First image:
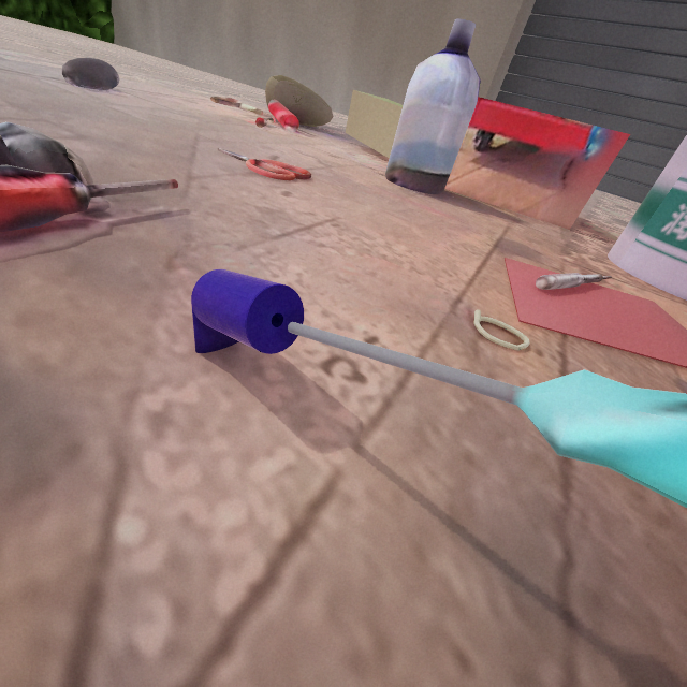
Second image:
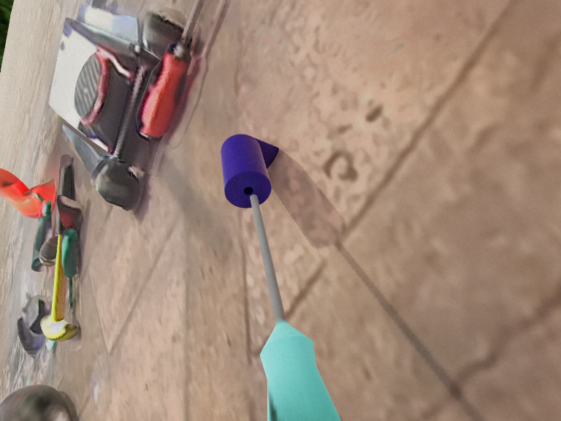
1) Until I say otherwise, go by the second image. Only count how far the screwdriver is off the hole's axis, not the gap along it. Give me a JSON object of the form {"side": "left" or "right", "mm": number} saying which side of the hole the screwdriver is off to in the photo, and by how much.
{"side": "right", "mm": 2.7}

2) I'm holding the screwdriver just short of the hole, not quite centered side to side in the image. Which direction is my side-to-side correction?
Leftward.

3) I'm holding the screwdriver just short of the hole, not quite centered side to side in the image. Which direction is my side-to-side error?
Rightward.

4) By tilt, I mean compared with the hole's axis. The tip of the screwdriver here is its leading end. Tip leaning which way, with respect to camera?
Away from the camera.
